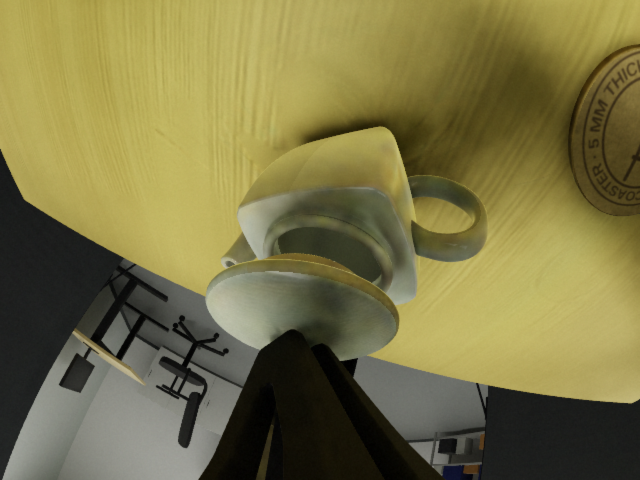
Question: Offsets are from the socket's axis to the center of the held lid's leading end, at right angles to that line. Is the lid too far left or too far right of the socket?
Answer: left
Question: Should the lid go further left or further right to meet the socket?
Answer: right
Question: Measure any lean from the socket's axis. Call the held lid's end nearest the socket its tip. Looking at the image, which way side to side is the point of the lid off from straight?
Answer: Left
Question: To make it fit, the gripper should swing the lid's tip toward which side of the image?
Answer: Right
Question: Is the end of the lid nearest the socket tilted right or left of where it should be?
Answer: left
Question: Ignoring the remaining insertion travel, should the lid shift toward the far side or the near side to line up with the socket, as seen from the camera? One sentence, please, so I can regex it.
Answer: It should shift toward the far side.
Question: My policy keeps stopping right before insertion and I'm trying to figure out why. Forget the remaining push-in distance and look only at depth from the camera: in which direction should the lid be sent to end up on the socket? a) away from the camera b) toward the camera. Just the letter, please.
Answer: a
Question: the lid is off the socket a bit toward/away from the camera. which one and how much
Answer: toward, 7.0 mm
